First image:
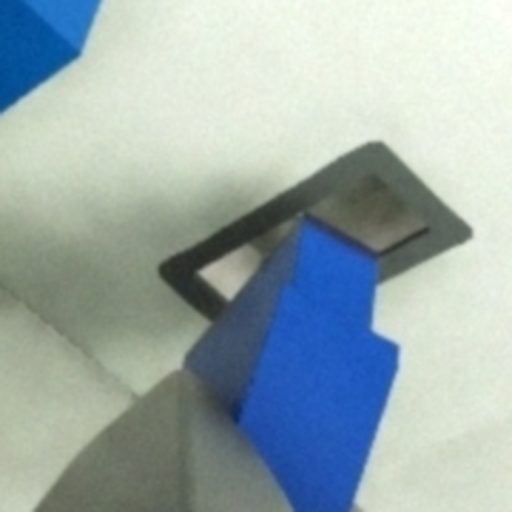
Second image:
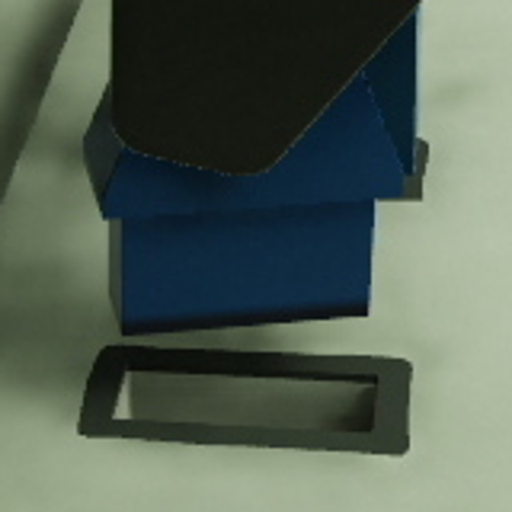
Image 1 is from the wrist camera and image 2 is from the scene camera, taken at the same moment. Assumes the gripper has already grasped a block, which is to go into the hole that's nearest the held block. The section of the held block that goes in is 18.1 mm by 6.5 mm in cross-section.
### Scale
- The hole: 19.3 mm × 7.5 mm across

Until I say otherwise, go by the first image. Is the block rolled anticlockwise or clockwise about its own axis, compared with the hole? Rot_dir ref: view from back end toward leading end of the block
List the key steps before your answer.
Across its leading end, its midline runs from (242, 286) to (314, 326)
Matched to the hole, that would run from (250, 279) to (305, 332)
So it's rolled about 18° anticlockwise
Final answer: Anticlockwise
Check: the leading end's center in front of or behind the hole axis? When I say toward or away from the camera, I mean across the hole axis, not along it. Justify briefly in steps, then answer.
The first image: leading end at (278, 306), hole at (308, 253)
The second image: leading end at (237, 304), hole at (245, 396)
Let g be the gap along the axis, d the offset away from the first image's camera, and s the offset to the right in the first image
s ≈ -1.7 mm
In the first image it looks 4.3 mm out along the axis: 0.69 g + 0.72 d + 0.01 s = 4.3
In the second image it looks 6.8 mm out along the axis: 0.82 g - 0.34 d - 0.46 s = 6.8
Solving: g = 7.0 mm, d = -0.7 mm
Final answer: In front
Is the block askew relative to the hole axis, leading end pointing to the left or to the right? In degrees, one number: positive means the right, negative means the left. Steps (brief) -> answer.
Leading end at (278, 306)
10 mm back along its center line: (261, 400)
If it were straight, that would be at (262, 407)
The difference has a component of 2.3 px to the left
At about 14.15 px/mm, that's 2.3 / 14.15 = 0.2 mm
Its back end leans asin(0.2 / 10) = 1° that way, so its leading end points to the right
Final answer: +1
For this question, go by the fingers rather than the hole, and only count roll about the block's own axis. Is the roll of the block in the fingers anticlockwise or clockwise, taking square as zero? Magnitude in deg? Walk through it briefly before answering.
Across its leading end, its midline runs from (242, 286) to (314, 326)
Square in the fingers, that would run from (248, 281) to (307, 331)
So it's rolled about 13° anticlockwise
Final answer: Anticlockwise, 13°
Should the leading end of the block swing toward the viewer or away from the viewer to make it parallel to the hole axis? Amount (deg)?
Toward, 4°
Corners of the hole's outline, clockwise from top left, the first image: (189, 274), (373, 170), (433, 230), (249, 327)
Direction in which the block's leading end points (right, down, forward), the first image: [0.13, -0.60, 0.79]
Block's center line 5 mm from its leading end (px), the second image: (238, 244)
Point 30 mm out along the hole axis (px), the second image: (236, 30)
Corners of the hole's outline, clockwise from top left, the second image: (125, 361), (380, 375), (373, 434), (108, 419)
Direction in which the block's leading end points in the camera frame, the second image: [0.02, 0.89, 0.47]
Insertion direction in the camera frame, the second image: [0.06, 0.86, 0.51]
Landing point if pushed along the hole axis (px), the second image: (239, 383)
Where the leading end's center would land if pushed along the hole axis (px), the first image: (288, 243)
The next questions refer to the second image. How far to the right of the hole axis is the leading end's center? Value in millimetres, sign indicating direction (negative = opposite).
-0.4
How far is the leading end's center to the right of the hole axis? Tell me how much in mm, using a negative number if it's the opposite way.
-0.4
